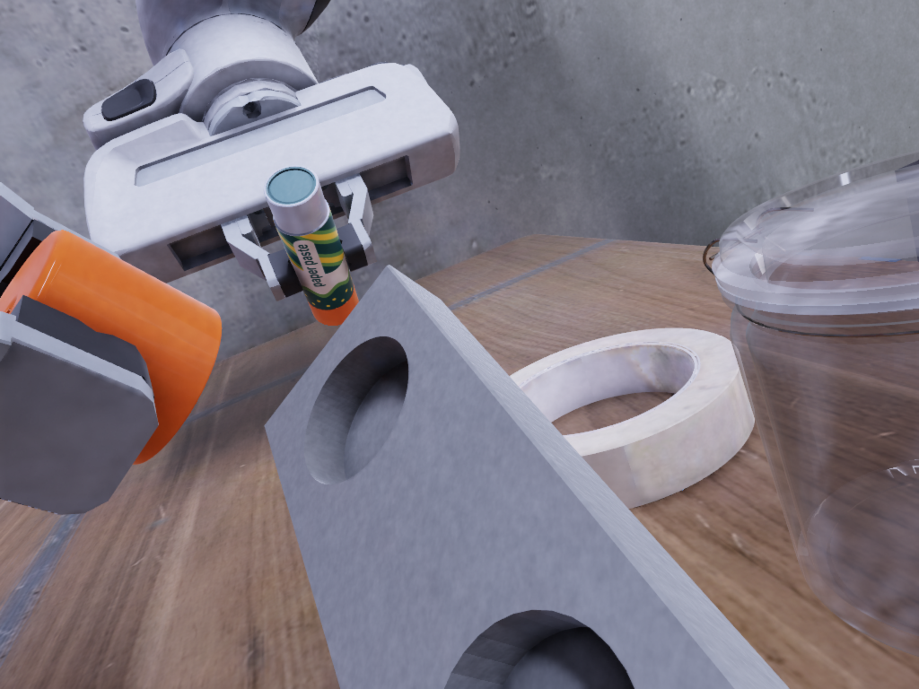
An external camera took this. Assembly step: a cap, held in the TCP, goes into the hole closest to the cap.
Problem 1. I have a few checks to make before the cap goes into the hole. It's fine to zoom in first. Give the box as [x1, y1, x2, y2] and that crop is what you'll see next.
[0, 119, 570, 689]
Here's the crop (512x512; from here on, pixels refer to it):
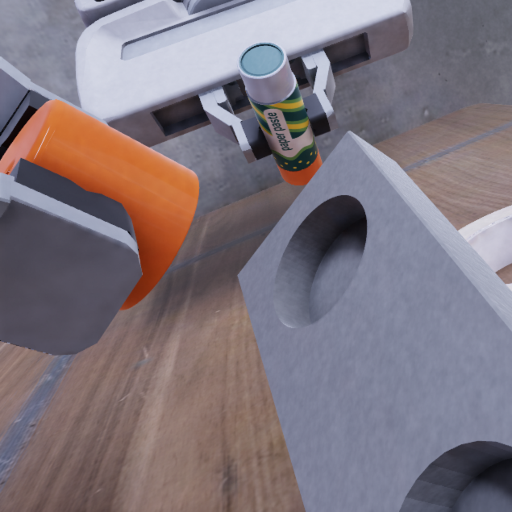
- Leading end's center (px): (153, 237)
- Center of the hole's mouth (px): (317, 259)
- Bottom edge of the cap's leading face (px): (114, 308)
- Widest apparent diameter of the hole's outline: 145 px
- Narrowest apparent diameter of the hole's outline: 73 px
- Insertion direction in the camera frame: [0.68, 0.44, 0.58]
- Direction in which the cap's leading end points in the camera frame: [0.67, 0.45, 0.60]
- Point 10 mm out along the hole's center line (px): (280, 240)
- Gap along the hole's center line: 34.5 mm
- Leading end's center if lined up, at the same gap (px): (171, 186)
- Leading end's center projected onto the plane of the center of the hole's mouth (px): (309, 305)
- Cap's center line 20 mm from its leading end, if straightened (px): (34, 185)
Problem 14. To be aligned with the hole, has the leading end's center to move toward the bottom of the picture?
No
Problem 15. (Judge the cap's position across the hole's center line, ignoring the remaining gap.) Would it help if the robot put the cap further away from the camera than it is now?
Yes
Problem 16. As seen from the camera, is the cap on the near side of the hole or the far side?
near
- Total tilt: 1 degree
